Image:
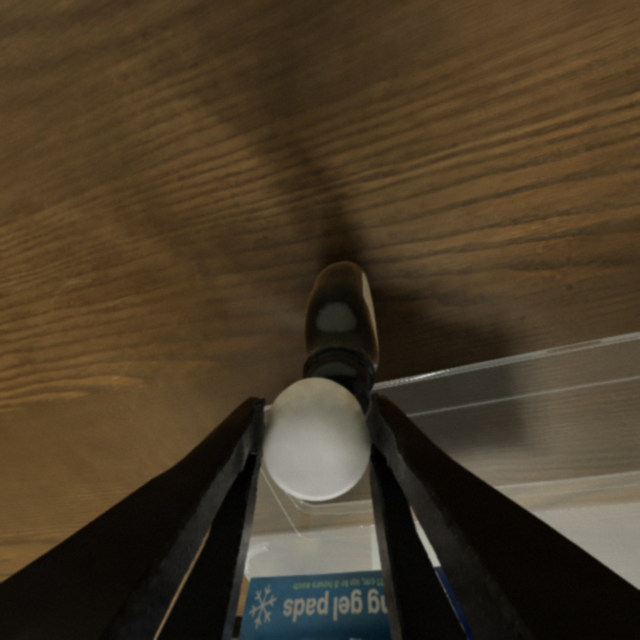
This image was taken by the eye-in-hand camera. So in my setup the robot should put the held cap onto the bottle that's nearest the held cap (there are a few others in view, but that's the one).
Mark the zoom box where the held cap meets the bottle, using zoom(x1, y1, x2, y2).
zoom(250, 320, 460, 530)
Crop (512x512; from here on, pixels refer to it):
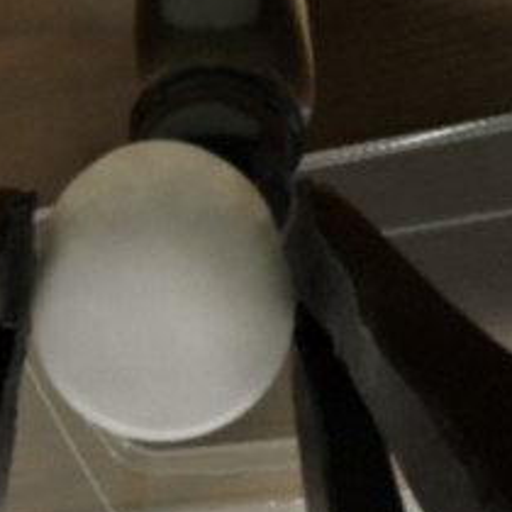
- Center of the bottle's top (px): (209, 198)
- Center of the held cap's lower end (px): (160, 244)
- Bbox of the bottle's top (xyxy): [127, 131, 292, 260]
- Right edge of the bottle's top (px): (291, 211)
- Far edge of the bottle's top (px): (199, 260)
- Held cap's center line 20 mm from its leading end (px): (163, 311)
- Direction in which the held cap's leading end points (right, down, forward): [-0.03, -0.04, 1.00]
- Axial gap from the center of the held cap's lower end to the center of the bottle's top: 10.1 mm
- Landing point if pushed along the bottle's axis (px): (169, 195)
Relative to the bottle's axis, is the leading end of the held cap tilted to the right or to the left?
Left
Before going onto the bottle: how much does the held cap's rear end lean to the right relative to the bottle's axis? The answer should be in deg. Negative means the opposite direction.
6
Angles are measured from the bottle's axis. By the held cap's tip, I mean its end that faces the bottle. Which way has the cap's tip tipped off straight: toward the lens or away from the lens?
Away from the lens, by 24°.
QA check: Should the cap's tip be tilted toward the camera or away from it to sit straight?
The tip should be tilted 24° toward the camera.
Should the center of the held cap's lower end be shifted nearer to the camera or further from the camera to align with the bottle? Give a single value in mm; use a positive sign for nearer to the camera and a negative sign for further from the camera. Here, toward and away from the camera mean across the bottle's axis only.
0.7
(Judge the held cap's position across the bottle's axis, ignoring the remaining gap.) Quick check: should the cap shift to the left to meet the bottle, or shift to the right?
It should shift to the right.
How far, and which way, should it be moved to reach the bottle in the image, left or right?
5.9 mm right
